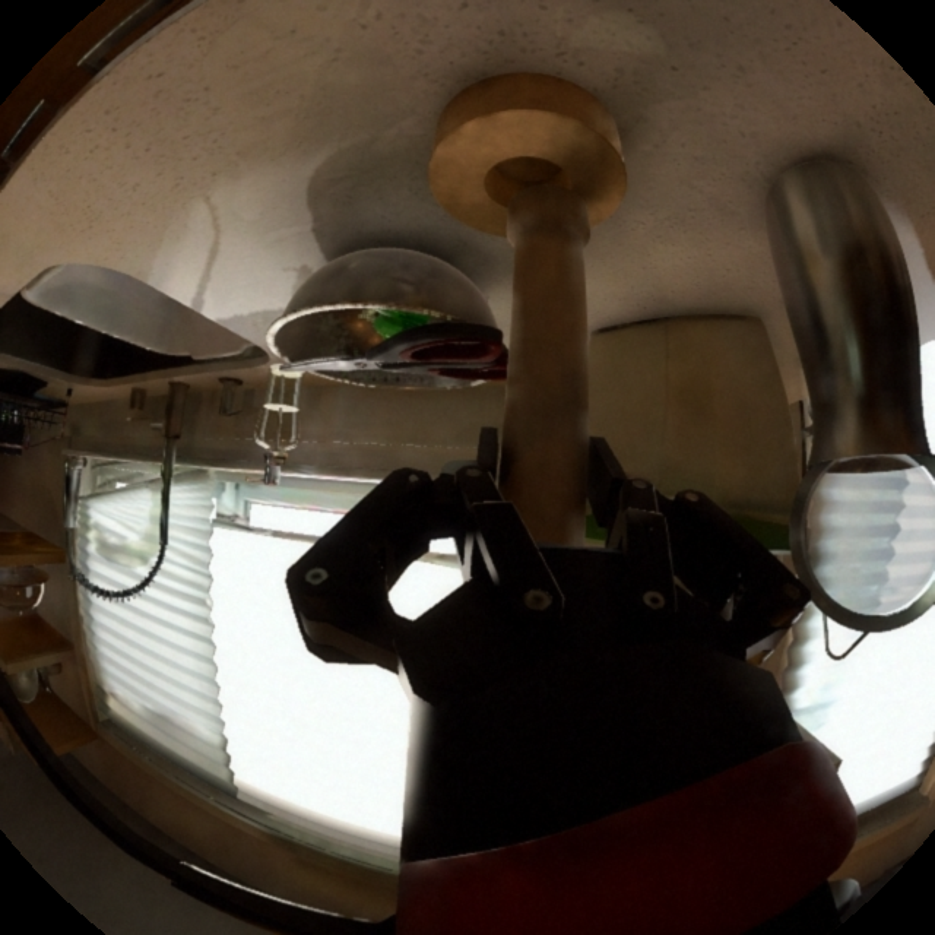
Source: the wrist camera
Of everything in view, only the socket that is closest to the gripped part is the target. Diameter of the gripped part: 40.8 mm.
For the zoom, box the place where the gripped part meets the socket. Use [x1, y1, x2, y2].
[280, 110, 780, 610]
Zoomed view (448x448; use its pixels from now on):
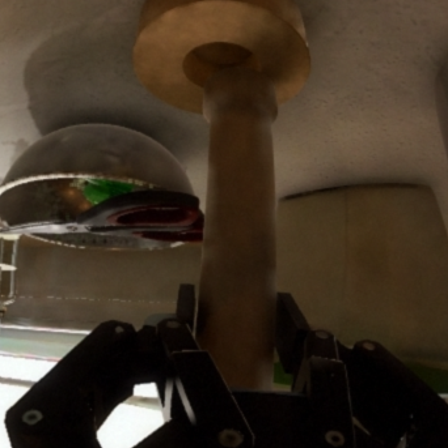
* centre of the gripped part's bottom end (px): (239, 88)
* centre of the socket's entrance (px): (221, 68)
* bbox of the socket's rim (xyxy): [182, 41, 261, 91]
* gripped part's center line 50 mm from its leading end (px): (240, 161)
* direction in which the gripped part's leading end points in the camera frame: [0.07, -1.00, 0.07]
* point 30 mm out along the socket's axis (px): (221, 108)
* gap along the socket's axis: 5.7 mm
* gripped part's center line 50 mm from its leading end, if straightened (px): (240, 161)
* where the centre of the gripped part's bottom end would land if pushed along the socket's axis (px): (239, 81)

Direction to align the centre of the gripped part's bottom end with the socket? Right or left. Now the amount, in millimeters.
left, 9.8 mm

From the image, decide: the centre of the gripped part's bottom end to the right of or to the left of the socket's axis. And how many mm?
right, 9.8 mm

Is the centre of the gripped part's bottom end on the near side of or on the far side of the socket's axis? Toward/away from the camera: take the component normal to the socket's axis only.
far side

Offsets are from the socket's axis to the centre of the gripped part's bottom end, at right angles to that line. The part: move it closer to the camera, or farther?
Closer
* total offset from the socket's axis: 14.7 mm
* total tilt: 0 degrees
